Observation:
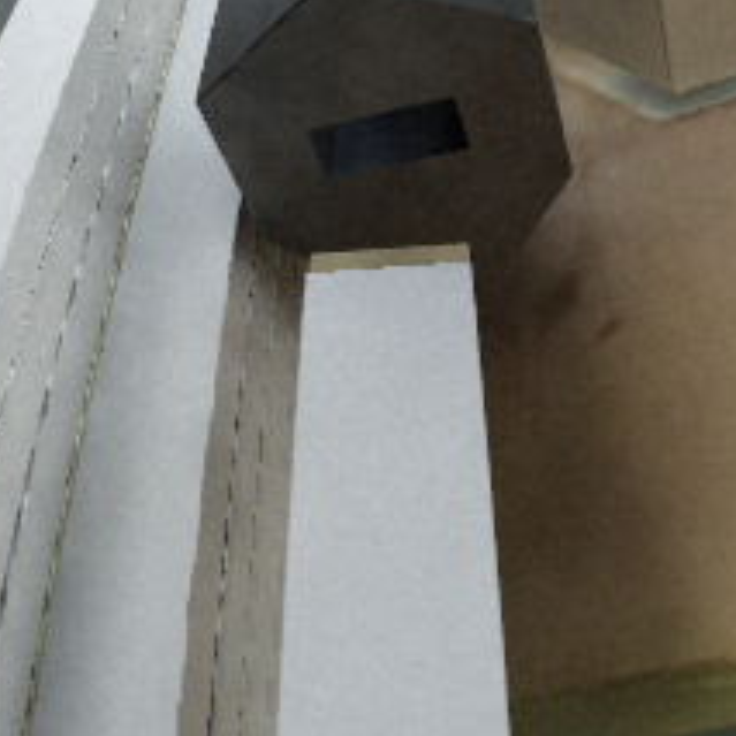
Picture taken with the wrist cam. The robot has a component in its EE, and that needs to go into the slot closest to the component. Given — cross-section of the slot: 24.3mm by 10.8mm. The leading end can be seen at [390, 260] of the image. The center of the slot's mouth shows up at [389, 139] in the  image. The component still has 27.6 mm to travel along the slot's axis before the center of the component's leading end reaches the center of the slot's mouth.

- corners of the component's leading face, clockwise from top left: [309, 253], [468, 241], [469, 267], [313, 278]
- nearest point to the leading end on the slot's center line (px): [389, 259]
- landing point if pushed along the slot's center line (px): [389, 140]
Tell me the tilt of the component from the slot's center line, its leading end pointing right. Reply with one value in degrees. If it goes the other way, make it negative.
0
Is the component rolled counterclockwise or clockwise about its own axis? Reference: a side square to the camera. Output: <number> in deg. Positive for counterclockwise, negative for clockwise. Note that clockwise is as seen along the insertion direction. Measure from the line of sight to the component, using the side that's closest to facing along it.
4
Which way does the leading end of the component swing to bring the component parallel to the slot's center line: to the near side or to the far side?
near side
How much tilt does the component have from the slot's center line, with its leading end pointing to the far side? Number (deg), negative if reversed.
3
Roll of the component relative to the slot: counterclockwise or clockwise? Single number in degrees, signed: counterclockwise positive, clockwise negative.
-11
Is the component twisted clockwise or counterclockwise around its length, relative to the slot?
clockwise
